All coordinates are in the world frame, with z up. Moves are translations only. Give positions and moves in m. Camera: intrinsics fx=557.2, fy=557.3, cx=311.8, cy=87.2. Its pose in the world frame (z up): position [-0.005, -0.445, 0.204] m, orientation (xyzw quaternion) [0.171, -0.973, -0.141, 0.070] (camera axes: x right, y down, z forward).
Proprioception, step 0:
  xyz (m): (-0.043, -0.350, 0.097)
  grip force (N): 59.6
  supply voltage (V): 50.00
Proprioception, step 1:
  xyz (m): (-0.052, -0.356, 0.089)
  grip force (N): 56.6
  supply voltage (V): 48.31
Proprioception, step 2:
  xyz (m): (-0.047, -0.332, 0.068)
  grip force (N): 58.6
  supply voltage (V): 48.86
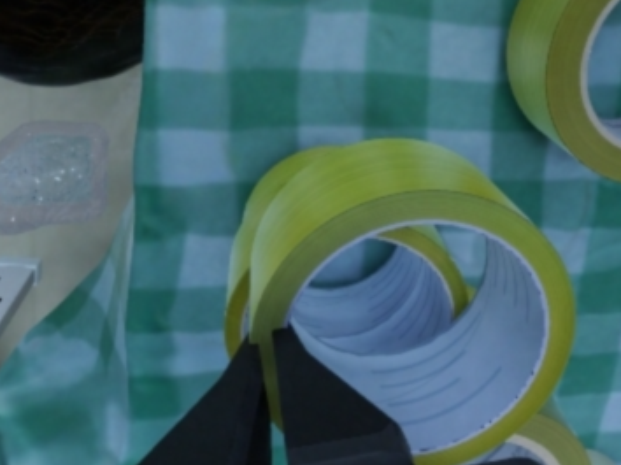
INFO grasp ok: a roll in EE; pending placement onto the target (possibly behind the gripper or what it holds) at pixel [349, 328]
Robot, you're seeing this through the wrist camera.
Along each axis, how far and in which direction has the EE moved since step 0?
(-0.004, 0.018, -0.029)
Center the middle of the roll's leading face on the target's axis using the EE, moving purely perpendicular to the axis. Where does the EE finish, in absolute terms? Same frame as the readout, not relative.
(-0.047, -0.301, 0.068)
